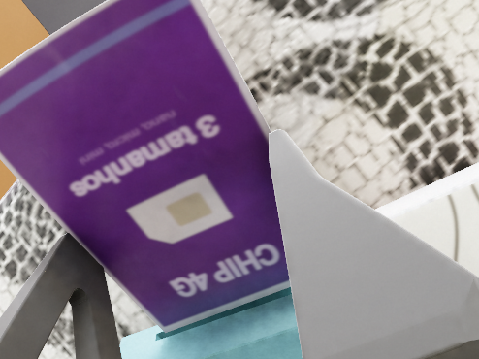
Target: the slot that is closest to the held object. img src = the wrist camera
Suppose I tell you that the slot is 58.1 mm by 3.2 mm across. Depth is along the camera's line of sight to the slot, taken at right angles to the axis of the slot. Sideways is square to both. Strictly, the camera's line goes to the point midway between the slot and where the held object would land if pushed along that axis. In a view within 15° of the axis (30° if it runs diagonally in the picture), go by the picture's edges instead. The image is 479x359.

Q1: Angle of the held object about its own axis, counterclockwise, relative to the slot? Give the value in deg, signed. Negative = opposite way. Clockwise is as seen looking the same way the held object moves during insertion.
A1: 1

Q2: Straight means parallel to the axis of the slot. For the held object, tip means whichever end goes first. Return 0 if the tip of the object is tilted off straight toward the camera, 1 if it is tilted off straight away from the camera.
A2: 1

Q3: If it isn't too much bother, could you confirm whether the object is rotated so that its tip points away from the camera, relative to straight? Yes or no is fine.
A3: Yes

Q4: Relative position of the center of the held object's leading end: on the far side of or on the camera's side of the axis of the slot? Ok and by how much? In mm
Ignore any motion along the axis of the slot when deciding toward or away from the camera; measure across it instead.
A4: Camera's side, 2.6 mm

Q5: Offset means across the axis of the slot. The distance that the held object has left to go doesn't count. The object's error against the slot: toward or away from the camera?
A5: Toward
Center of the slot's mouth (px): [237, 309]
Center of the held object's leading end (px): [247, 300]
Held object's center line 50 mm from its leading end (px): [157, 177]
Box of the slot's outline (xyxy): [155, 273, 328, 341]
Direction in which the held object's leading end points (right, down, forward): [0.41, 0.58, 0.71]
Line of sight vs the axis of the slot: 51°
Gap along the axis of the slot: 2.6 mm
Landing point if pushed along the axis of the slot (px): [251, 306]
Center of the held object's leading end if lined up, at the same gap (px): [233, 303]
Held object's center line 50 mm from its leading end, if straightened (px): [159, 165]
